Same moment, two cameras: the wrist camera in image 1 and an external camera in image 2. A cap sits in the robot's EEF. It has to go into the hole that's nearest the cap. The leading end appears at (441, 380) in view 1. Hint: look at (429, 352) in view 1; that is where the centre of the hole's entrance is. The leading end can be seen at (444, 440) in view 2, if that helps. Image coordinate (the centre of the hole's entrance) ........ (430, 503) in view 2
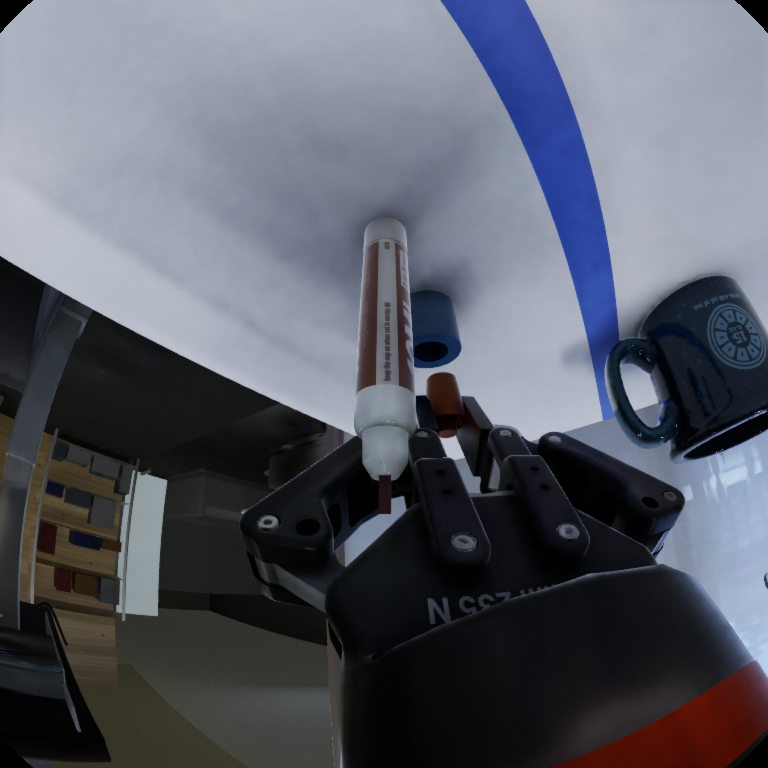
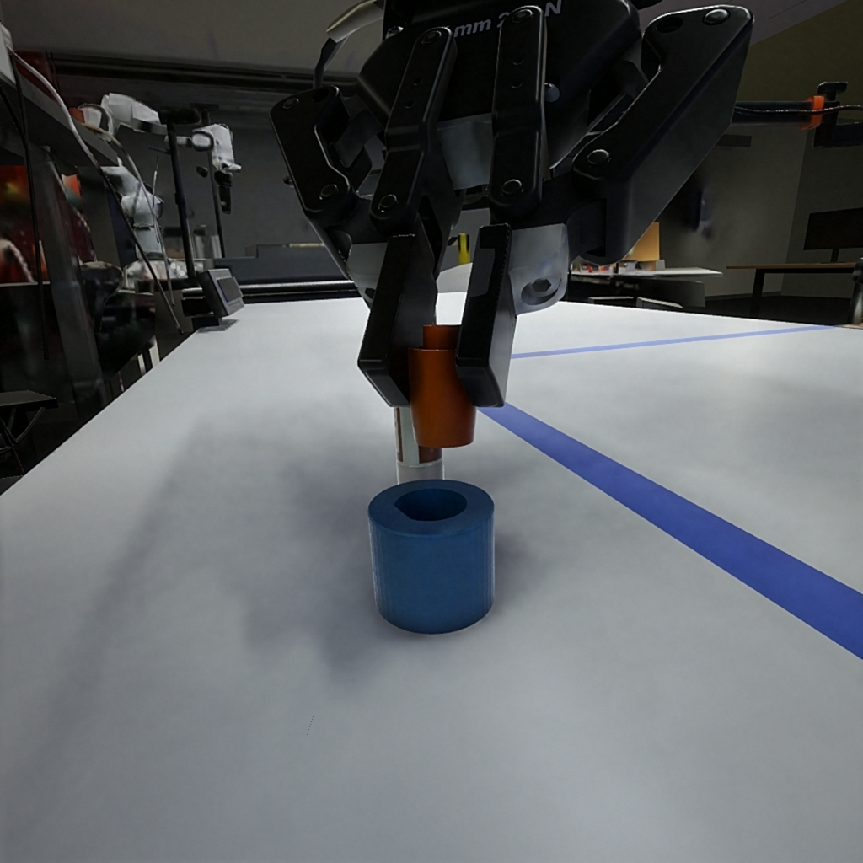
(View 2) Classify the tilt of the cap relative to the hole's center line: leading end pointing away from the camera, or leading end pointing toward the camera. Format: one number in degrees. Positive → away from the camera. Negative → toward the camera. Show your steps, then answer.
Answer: If it were straight, the cap would be seen about 71° from end-on
It's seen about 76° from end-on
Its tail end leans 76 - 71 = 5° away from the camera, so its leading end points toward the camera
Answer: -5

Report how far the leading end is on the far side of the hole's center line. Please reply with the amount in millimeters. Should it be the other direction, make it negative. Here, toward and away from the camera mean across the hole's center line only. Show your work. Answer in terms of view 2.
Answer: View 2: leading end at (444, 440), hole at (430, 503)
View 1: leading end at (441, 380), hole at (429, 352)
Let g be the gap along the axis, d the offset away from view 2's camera, and s the offset to the right in view 2
s ≈ 4.1 mm
In view 2 it looks 15.4 mm out along the axis: 0.9 g + 0.44 d - 0.01 s = 15.4
In view 1 it looks 14.3 mm out along the axis: 0.84 g - 0.54 d - 0.08 s = 14.3
Solving: g = 17.3 mm, d = -0.2 mm
Answer: -0.2

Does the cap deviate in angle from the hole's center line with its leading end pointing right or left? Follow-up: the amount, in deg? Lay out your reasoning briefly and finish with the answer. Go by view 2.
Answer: Leading end at (444, 440)
20 mm back along its center line: (442, 360)
If it were straight, that would be at (441, 361)
The difference has a component of 1.1 px right
At about 4.19 px/mm, that's 1.1 / 4.19 = 0.3 mm
Its tail end leans asin(0.3 / 20) = 1° that way, so its leading end points left
Answer: Left, 1°
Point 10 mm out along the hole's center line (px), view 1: (431, 369)
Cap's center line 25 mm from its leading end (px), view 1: (446, 427)
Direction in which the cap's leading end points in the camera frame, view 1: [-0.01, -0.84, 0.54]
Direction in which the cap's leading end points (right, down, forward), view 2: [0.03, 0.97, 0.23]
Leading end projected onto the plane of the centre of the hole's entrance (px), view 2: (446, 503)
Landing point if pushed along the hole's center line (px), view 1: (437, 350)
